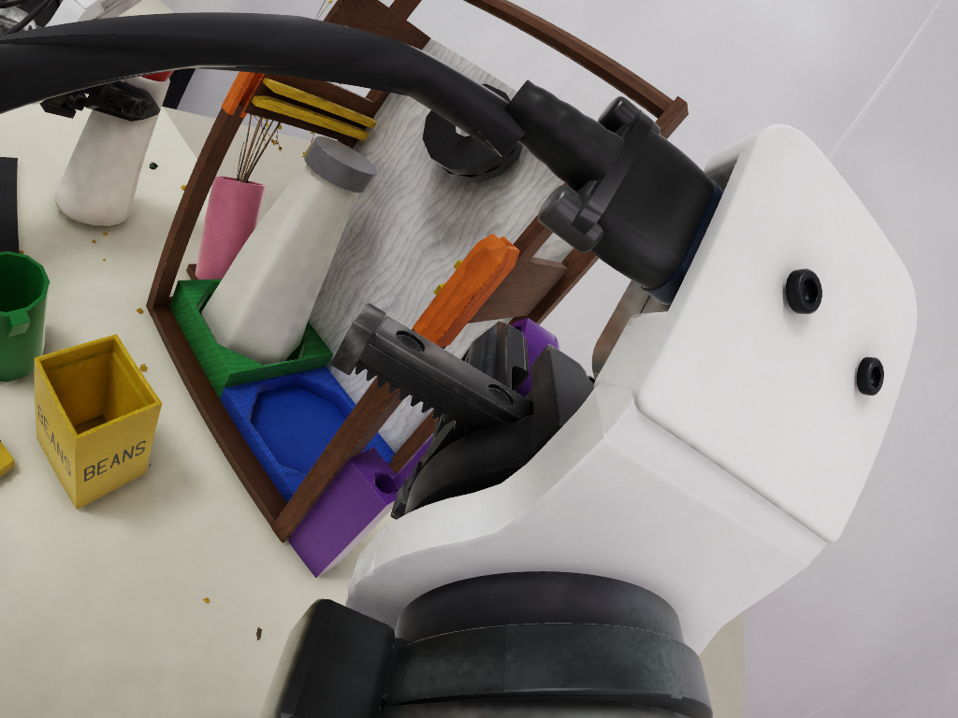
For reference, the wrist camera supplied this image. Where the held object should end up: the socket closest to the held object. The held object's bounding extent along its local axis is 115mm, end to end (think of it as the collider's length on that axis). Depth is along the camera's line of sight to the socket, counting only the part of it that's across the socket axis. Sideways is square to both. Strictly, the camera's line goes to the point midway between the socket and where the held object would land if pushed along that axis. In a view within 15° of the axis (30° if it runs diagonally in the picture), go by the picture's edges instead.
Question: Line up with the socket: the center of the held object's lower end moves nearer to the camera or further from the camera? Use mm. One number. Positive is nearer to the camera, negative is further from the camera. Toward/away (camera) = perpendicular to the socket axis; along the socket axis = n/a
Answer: 2.8
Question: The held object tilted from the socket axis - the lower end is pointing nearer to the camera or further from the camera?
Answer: Further
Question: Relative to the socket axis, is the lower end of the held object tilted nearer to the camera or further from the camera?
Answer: Further
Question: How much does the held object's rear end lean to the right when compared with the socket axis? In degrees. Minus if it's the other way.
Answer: 0
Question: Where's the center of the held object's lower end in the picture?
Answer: (400, 484)
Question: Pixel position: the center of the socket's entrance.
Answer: (386, 482)
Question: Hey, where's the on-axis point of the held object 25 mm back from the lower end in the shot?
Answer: (421, 462)
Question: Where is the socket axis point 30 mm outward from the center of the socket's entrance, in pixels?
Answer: (417, 447)
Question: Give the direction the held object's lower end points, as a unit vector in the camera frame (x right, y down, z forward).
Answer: [-0.51, 0.61, 0.60]
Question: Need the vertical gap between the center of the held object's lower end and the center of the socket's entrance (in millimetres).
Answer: 2.8
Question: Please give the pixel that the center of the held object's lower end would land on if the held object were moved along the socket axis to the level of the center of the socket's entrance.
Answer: (397, 487)
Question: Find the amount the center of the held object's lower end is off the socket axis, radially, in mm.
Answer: 6.4
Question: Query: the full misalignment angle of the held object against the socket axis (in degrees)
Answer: 13
